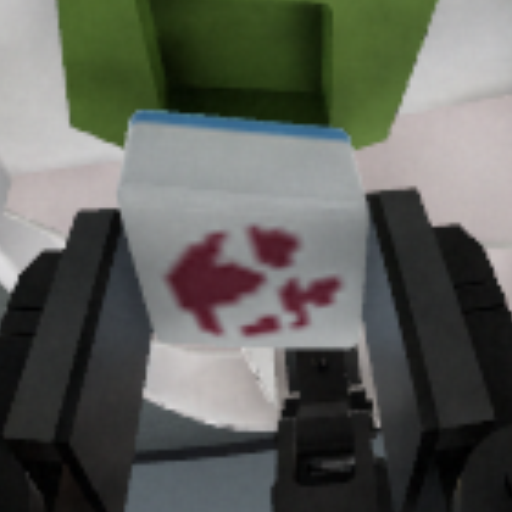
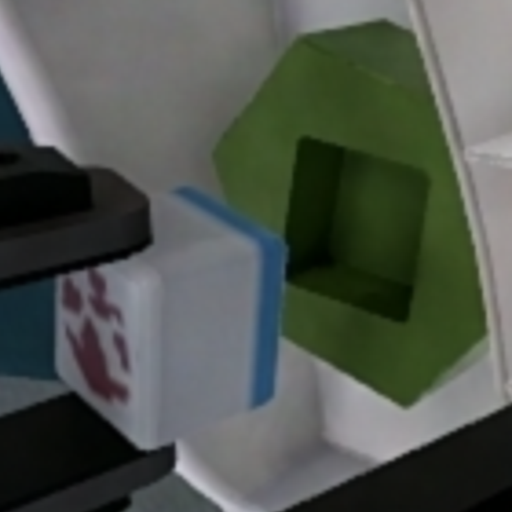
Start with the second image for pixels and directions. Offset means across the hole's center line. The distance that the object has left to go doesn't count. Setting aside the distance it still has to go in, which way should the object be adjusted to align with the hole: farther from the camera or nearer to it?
Farther
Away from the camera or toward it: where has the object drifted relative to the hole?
Toward it
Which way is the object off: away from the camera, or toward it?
toward
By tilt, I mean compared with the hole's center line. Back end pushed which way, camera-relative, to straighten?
Toward the camera.
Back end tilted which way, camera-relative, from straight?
Away from the camera.
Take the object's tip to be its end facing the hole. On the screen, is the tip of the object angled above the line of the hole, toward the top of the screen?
No
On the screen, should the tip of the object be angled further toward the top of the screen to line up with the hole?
Yes
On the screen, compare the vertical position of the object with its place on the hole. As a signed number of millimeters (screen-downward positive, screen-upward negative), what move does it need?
-1.9 mm
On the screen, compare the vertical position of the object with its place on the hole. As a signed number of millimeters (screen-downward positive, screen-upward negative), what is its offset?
+1.9 mm
